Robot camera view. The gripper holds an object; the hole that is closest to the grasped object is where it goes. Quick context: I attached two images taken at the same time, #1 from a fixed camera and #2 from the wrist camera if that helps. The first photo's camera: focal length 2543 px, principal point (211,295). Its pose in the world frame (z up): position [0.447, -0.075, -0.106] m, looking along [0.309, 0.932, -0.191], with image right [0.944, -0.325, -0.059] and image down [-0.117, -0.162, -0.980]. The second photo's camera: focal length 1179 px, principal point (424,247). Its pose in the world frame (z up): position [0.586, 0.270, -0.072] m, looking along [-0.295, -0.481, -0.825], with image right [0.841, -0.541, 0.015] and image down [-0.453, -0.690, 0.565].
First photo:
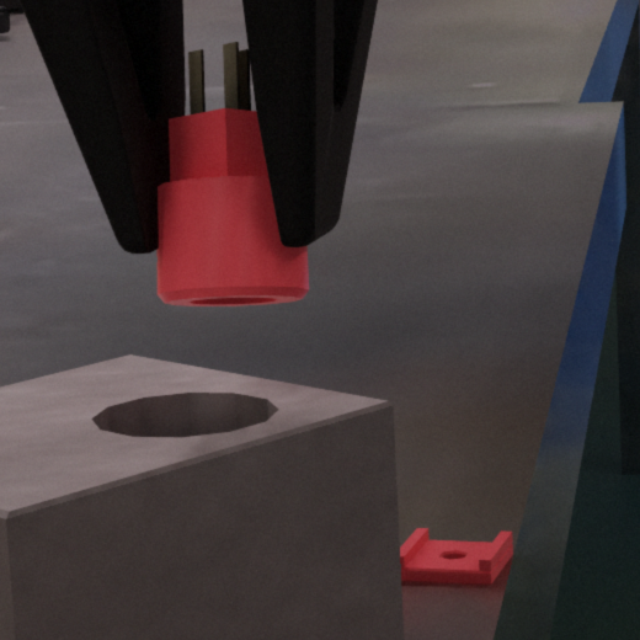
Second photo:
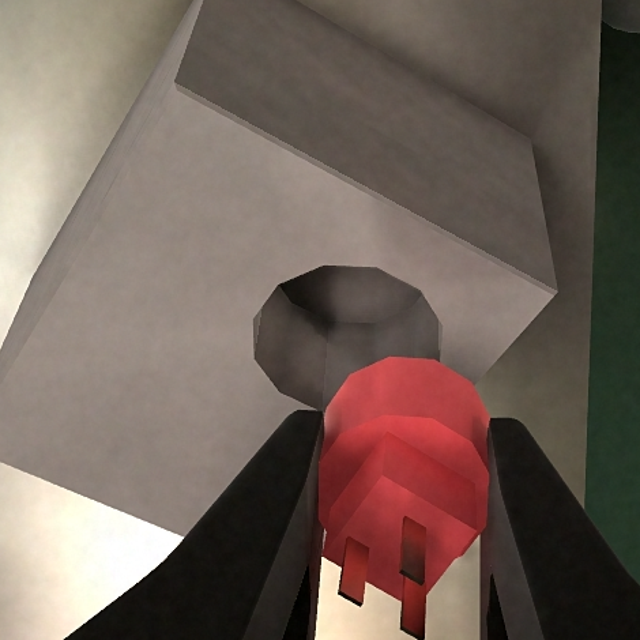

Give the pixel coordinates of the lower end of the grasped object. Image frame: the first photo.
(233,301)
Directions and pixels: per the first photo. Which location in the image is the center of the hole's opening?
(185,414)
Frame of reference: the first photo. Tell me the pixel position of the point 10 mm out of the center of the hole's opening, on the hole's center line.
(179,331)
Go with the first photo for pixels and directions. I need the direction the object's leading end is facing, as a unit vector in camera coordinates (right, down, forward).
[0.03, 1.00, -0.08]
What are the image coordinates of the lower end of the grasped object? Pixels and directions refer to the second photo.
(407,428)
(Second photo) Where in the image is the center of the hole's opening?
(347,342)
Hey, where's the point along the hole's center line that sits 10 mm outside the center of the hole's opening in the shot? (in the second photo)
(344,401)
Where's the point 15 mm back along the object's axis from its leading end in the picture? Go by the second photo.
(402,504)
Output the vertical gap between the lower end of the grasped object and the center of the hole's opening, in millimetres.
14
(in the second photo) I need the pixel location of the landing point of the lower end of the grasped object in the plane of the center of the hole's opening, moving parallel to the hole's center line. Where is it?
(407,345)
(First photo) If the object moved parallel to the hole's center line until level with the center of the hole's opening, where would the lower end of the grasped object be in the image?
(240,415)
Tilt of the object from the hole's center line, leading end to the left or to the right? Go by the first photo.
Left
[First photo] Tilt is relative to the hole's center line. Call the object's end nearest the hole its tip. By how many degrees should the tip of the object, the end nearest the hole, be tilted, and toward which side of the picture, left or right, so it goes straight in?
2° to the right
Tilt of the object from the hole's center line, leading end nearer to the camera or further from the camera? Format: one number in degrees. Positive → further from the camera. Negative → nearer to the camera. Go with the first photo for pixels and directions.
-15
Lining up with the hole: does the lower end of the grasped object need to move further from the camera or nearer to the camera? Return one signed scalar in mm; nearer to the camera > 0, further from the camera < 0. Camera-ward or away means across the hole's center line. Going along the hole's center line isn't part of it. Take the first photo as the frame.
-2
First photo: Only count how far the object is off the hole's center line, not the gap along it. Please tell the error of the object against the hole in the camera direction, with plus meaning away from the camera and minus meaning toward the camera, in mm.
-2 mm
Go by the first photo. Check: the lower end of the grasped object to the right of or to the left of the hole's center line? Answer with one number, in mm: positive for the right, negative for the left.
6
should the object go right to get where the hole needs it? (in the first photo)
no
